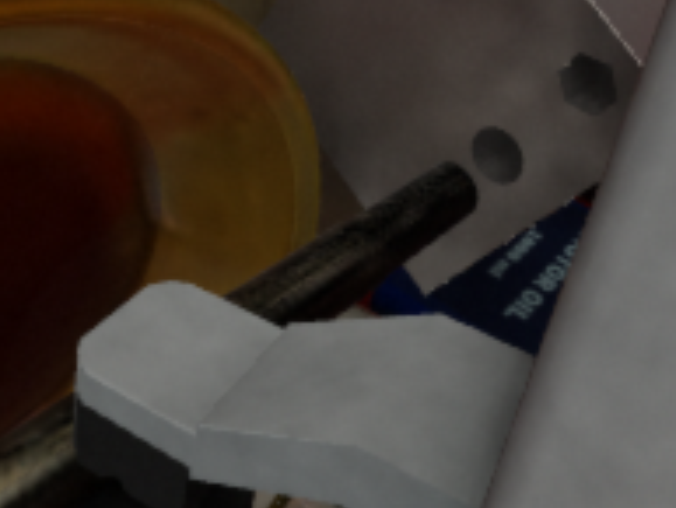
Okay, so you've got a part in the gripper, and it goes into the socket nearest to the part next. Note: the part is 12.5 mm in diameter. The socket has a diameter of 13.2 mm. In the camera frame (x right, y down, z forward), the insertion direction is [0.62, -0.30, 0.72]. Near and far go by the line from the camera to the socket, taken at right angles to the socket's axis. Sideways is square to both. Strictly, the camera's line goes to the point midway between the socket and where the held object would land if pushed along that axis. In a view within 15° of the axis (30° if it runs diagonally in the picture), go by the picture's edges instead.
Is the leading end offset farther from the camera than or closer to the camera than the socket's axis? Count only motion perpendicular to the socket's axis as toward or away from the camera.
Closer

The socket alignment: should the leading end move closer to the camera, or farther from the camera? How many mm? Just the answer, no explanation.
Farther, 3.9 mm

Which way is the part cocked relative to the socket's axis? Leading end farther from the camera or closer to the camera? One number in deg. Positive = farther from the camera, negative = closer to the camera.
-1.4
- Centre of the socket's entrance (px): x=496, y=155
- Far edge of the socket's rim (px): x=477, y=168
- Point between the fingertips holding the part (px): x=99, y=431
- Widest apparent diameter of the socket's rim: 62 px
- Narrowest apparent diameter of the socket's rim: 46 px
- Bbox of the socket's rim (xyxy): [471, 126, 523, 184]
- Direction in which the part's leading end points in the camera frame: [0.63, -0.32, 0.71]
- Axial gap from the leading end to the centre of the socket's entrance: 19.8 mm
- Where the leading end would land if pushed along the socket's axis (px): x=510, y=151
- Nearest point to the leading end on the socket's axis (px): x=441, y=192
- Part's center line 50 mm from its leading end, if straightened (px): x=260, y=318
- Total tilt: 1.5°
